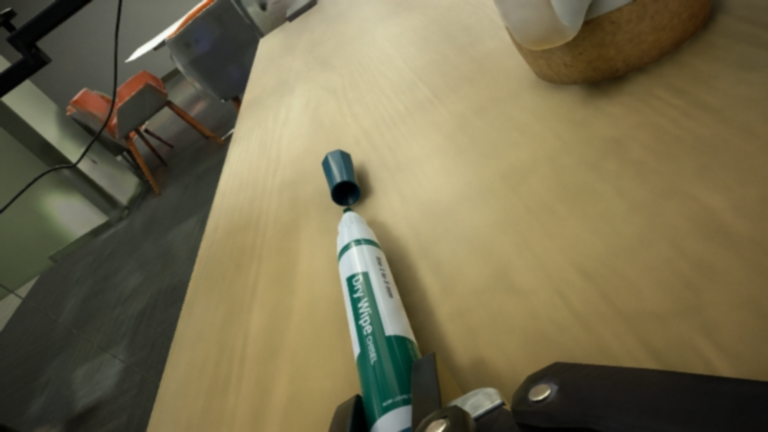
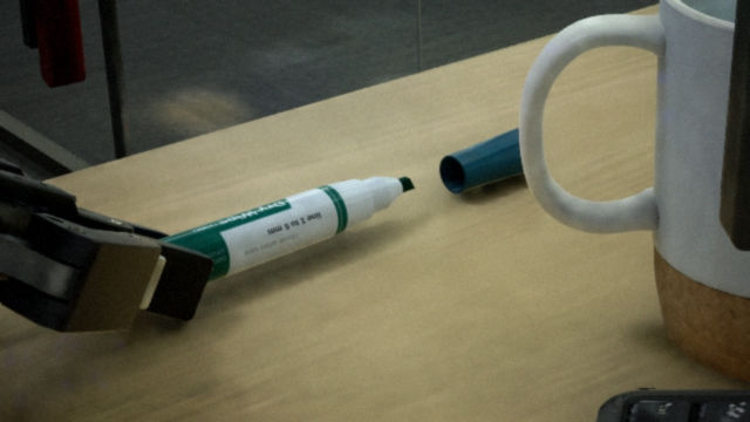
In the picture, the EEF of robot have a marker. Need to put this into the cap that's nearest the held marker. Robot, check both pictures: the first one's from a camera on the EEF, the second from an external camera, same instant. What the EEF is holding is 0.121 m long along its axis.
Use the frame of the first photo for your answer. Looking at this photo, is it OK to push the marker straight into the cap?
Yes. It's lined up and straight, so push it straight in.
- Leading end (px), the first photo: (348, 210)
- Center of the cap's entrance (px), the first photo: (345, 193)
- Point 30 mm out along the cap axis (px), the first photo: (354, 226)
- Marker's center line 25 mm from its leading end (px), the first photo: (357, 241)
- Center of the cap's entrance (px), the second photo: (452, 174)
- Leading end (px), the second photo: (412, 183)
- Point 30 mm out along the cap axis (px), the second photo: (390, 197)
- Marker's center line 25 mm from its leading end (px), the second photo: (359, 202)
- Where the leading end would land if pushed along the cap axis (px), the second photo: (452, 169)
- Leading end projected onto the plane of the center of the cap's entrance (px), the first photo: (343, 190)
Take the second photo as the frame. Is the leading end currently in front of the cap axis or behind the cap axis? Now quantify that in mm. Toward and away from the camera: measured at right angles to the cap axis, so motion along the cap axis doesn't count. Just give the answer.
1 mm in front
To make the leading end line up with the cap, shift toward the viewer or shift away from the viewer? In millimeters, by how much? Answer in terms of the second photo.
1 mm away
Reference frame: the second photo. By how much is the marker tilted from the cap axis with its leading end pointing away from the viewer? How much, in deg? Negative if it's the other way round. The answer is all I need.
0
